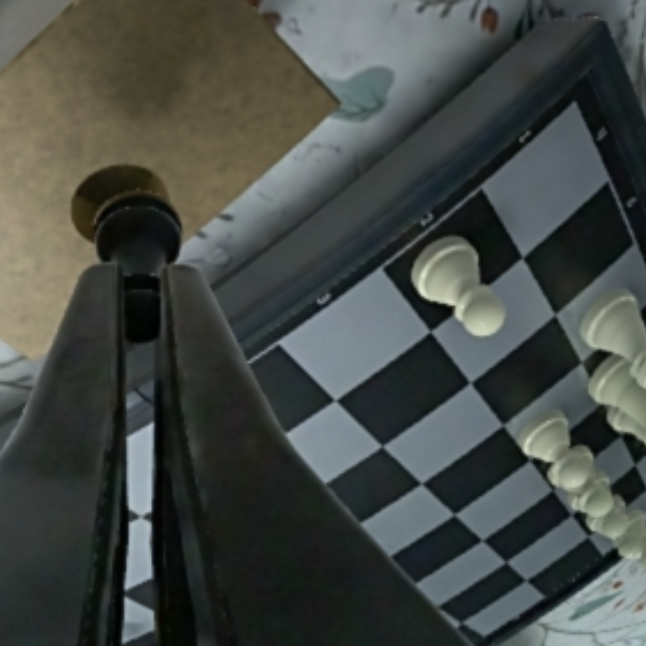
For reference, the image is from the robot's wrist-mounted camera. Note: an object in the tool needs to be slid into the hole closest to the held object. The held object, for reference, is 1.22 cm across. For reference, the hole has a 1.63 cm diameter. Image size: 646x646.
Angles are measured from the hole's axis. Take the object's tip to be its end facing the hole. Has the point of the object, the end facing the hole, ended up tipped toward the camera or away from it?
Away from it
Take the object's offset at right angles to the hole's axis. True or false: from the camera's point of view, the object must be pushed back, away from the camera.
True
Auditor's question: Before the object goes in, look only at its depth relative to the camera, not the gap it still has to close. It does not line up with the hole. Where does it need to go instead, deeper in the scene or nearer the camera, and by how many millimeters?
Deeper in the scene, 7.7 mm
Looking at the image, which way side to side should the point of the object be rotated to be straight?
Left
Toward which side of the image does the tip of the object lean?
Right
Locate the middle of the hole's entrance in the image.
(120, 207)
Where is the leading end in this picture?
(137, 226)
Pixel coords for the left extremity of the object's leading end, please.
(94, 234)
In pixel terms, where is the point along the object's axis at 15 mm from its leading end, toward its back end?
(139, 289)
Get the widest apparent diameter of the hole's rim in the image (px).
100
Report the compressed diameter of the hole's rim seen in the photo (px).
82
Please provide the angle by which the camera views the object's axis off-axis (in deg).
32
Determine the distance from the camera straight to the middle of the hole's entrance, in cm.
13.7 cm
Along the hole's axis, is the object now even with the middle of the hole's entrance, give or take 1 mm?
no
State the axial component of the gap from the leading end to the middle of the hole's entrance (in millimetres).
17.9
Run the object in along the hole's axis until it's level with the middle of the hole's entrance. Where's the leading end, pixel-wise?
(120, 165)
